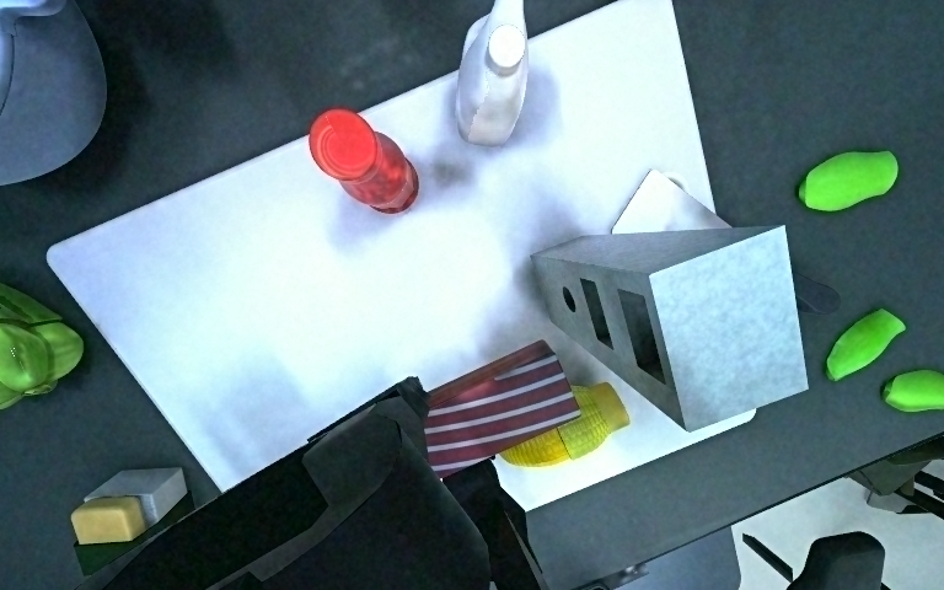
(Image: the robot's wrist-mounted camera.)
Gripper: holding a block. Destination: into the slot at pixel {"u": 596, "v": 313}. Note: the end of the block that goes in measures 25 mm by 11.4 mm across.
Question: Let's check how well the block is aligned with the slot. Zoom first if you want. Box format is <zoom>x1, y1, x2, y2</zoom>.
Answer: <zoom>310, 120, 750, 560</zoom>
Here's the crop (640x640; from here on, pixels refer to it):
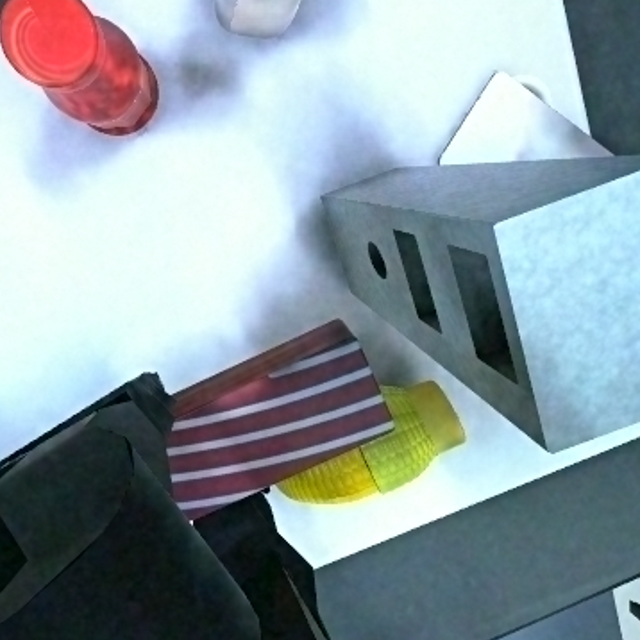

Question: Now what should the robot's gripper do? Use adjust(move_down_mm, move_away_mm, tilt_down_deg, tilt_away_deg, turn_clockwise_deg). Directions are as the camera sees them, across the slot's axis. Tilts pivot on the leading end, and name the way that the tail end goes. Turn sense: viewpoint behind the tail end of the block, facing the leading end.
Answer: adjust(-15.8, 6.4, -4, -4, -1)

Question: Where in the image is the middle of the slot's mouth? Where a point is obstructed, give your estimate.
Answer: (416, 280)

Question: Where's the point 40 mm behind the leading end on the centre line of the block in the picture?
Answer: (209, 443)

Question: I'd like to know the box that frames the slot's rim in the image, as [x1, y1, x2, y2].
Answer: [392, 228, 443, 335]

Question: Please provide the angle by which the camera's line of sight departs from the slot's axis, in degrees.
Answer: 70°

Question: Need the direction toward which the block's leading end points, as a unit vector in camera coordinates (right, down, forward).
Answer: [0.90, -0.43, -0.05]

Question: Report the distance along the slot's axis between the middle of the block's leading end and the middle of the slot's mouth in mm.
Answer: 21 mm

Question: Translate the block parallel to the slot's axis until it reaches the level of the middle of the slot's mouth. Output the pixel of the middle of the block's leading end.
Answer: (456, 339)

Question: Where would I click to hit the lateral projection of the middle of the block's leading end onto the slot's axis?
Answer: (337, 309)
